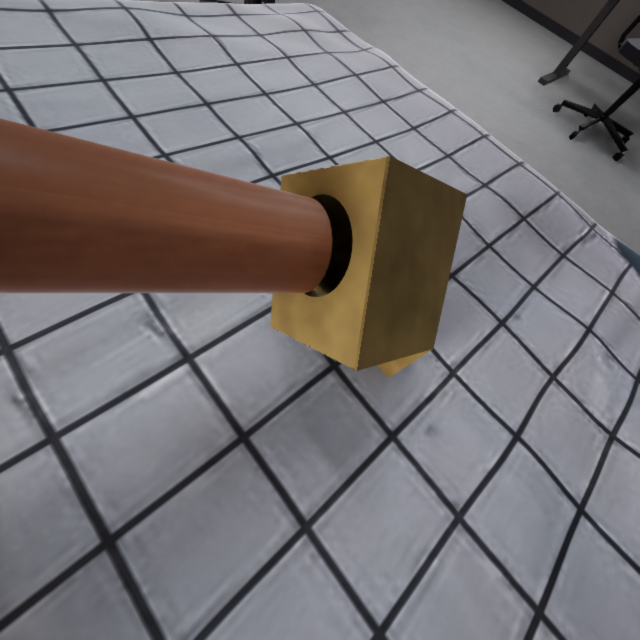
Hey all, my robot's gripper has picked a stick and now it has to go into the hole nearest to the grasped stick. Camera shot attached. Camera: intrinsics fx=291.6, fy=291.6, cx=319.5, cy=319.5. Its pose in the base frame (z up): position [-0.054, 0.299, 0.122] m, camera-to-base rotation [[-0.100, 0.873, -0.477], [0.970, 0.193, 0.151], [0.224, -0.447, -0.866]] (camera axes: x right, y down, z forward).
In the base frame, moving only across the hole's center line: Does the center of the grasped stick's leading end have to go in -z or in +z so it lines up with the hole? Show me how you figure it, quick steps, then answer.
Move down in the image ≈ -0.3 mm, along [0.74, 0.12, -0.66]
Move away from the camera ≈ -1.5 mm, along [-0.49, -0.58, -0.65]
z: -0.3 × -0.66 + -1.5 × -0.65 = 1.2 mm
Answer: +z

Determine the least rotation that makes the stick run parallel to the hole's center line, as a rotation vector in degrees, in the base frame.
[-2, 0, 2]

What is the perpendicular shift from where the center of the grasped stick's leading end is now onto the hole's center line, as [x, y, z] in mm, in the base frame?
[0.5, 0.8, 1.2]

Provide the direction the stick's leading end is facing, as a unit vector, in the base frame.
[-0.43, 0.84, -0.34]

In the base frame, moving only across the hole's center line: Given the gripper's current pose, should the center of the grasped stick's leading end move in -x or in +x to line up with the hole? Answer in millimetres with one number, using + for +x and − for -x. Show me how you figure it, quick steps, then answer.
Move down in the image ≈ -0.3 mm, along [0.74, 0.12, -0.66]
Move away from the camera ≈ -1.5 mm, along [-0.49, -0.58, -0.65]
x: -0.3 × 0.74 + -1.5 × -0.49 = 0.5 mm
Answer: 0.5

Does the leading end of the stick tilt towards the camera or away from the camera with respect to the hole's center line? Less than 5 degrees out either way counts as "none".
none

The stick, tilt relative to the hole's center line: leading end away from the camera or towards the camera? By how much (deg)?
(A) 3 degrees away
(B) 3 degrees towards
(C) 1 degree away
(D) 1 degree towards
B

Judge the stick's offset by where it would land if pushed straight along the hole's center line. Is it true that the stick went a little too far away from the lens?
Yes

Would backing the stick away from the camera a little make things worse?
Yes

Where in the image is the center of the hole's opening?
[315, 247]

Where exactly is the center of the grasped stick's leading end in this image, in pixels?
[303, 247]

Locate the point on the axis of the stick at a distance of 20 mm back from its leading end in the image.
[234, 238]

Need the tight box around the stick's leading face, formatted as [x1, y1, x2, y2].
[279, 198, 333, 292]

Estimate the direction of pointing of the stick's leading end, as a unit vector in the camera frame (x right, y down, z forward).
[0.78, -0.06, 0.62]

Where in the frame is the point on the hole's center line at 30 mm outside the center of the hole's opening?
[209, 235]

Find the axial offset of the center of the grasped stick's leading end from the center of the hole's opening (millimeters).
3.2 mm

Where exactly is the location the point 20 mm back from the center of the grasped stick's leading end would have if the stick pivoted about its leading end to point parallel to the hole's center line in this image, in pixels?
[236, 239]

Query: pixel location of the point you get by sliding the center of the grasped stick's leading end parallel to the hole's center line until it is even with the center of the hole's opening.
[312, 248]
